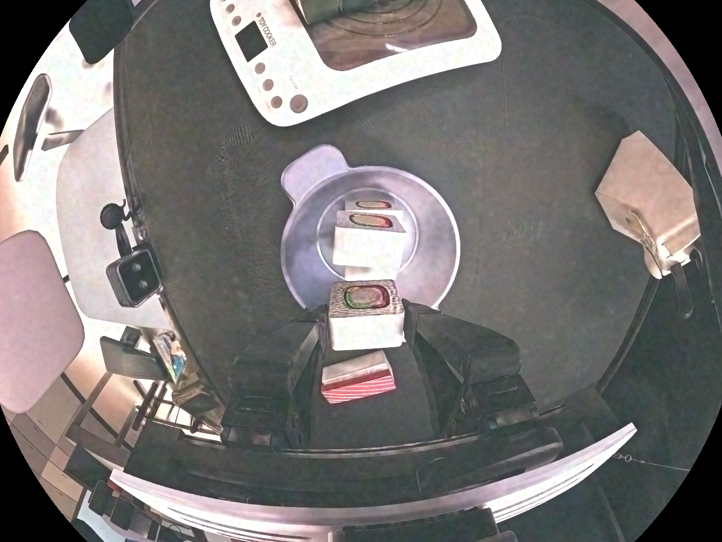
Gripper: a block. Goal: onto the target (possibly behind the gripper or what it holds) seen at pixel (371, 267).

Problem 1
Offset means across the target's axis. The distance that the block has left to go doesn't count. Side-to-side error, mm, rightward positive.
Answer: -8 mm
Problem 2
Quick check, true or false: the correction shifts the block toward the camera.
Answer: True
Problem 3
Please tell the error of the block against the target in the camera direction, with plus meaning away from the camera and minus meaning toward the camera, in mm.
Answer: +5 mm
